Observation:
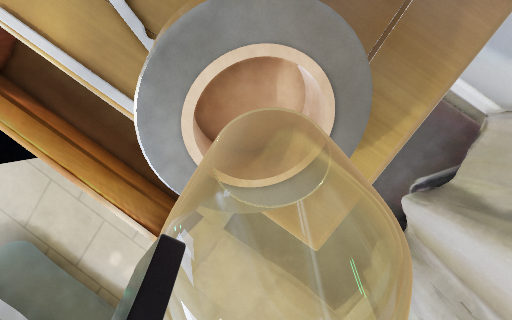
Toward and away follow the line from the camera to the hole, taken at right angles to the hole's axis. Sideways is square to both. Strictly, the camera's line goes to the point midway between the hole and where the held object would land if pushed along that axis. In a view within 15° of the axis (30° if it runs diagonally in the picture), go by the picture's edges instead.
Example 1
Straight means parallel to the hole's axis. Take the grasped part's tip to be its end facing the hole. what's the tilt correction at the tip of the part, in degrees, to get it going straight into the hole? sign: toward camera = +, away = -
+5°

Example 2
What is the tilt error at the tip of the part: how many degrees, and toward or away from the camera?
5° away from the camera

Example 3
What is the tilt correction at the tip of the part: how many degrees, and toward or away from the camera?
5° toward the camera

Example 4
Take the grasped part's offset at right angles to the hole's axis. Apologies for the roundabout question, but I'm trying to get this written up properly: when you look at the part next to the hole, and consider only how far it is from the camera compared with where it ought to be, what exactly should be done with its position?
Move it closer to the camera

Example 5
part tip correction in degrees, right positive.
-11

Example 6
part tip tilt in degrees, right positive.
11
